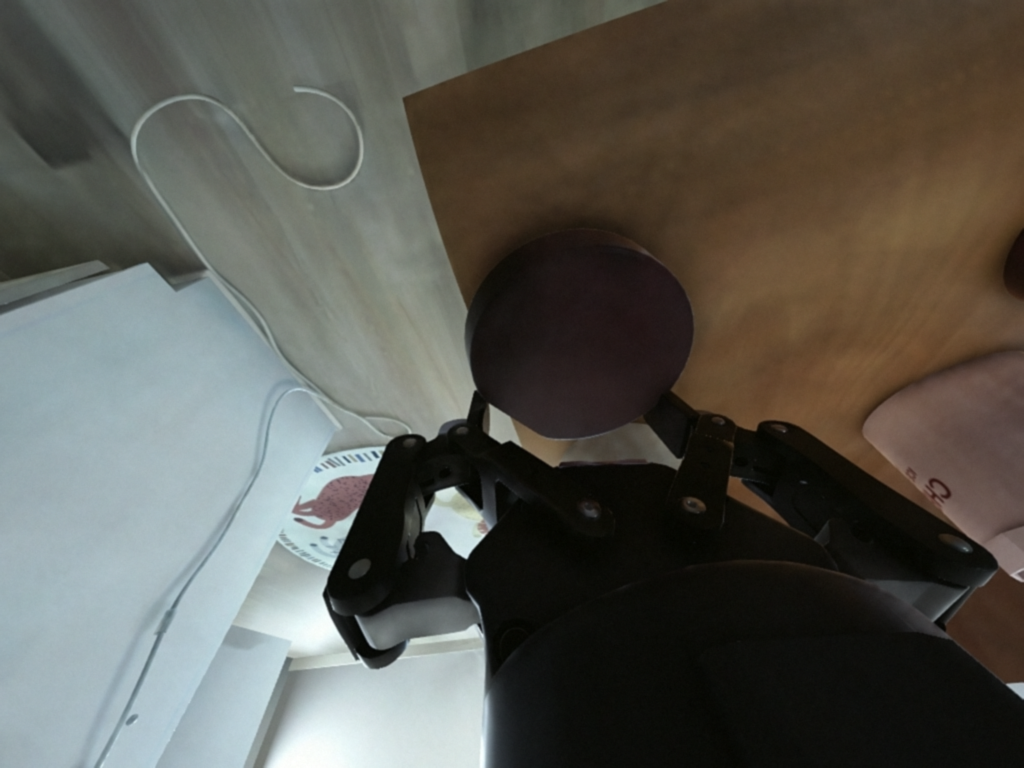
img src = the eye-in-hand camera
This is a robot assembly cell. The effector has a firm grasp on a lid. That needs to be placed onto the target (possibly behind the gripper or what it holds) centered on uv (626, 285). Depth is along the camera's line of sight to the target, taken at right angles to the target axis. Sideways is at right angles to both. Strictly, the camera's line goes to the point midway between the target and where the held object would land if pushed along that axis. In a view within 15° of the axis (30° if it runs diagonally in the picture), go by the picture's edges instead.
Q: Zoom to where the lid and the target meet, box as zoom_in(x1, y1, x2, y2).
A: zoom_in(260, 0, 880, 620)
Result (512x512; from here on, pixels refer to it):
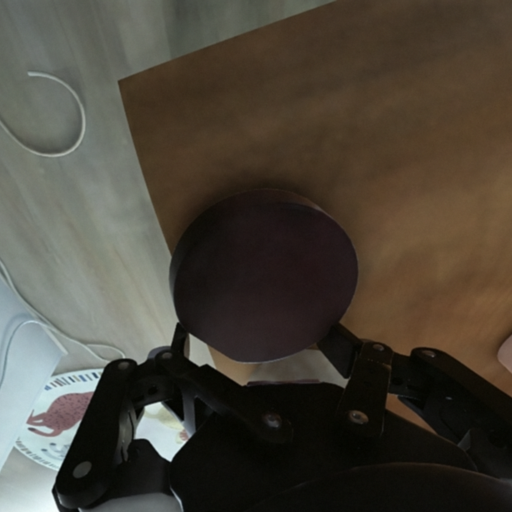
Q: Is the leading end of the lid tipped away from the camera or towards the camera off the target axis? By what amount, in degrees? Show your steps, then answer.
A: If it were straight, the lid would be seen about 35° from end-on
It's seen about 37° from end-on
Its back end leans 37 - 35 = 2° away from the camera, so its leading end points towards the camera
Answer: Towards, 2°
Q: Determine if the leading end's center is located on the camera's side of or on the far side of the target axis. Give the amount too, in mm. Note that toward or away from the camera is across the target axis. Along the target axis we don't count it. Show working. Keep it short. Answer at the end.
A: Leading end at (253, 285), target at (302, 235)
Gap along the axis ≈ 8.0 mm
Pushed straight on, it lands at (250, 277)
Its miss has a component of 9.2 px away from the camera
Scale that way ≈ 1.52 px/mm
Offset = 9.2 / 1.52 = 6.1 mm
Answer: Far side, 6.1 mm
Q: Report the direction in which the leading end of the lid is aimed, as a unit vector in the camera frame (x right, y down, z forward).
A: [-0.05, -0.67, 0.74]
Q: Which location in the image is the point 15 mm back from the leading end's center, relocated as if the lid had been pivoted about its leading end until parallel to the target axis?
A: (259, 300)
